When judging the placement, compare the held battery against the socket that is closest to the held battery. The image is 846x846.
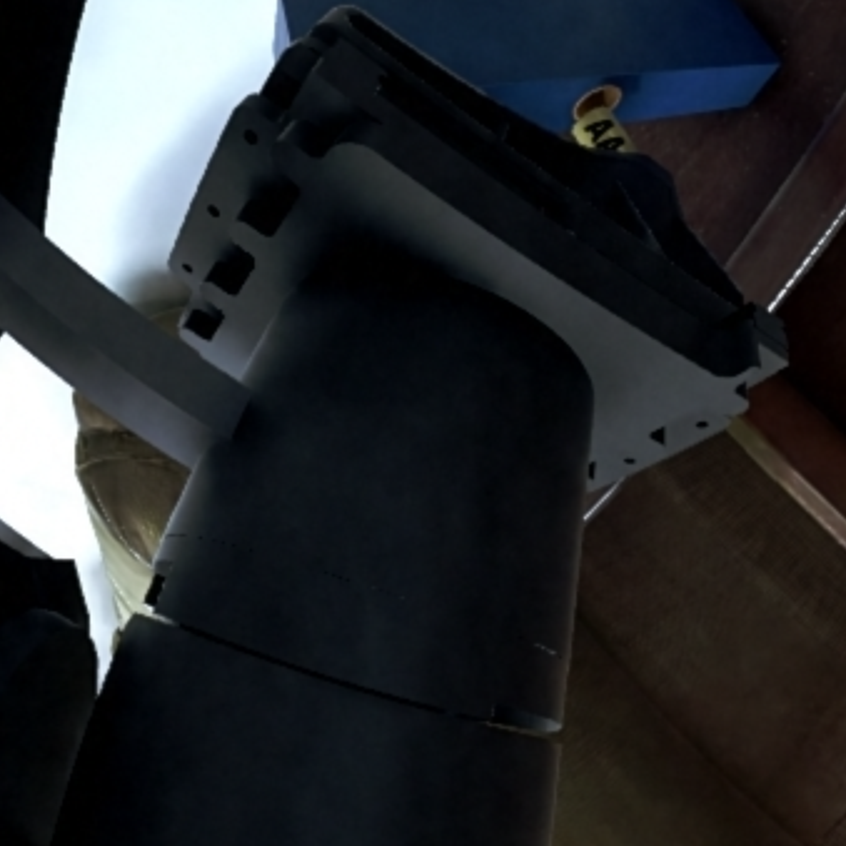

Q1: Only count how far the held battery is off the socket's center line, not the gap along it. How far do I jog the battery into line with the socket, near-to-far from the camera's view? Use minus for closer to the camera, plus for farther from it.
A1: +3.8 mm

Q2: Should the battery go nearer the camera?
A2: No
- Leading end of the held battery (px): (590, 119)
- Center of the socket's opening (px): (597, 103)
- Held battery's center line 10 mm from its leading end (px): (606, 144)
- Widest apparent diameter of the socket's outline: 48 px
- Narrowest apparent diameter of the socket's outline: 23 px
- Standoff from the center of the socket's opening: 5.8 mm
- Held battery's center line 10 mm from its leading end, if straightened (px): (604, 144)
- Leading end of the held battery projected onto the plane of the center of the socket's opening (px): (582, 105)
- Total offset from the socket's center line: 5.9 mm
